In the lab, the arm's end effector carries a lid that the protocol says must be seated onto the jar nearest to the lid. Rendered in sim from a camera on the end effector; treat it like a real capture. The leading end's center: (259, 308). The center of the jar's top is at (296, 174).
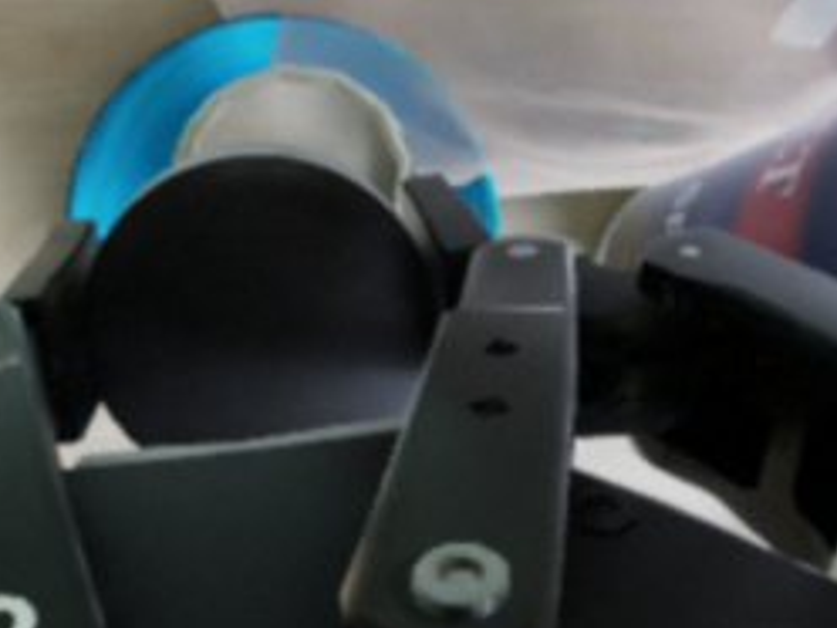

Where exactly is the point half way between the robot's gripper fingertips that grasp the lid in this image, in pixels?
(254, 245)

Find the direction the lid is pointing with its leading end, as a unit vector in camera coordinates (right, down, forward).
[0.00, -0.26, 0.97]

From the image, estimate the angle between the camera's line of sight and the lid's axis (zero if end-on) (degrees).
18°

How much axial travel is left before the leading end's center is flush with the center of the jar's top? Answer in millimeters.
Can't tell exactly from nearly end-on: roughly 19 to 36 mm. A look from the side would help.

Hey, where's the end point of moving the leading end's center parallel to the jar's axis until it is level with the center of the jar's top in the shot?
(259, 313)

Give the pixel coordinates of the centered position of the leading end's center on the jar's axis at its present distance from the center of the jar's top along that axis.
(304, 139)

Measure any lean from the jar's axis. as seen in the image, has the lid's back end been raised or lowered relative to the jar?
it's been lowered.

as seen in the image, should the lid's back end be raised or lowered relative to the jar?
it should be raised.

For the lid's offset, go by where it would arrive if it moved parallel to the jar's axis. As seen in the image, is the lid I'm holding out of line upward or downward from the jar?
downward
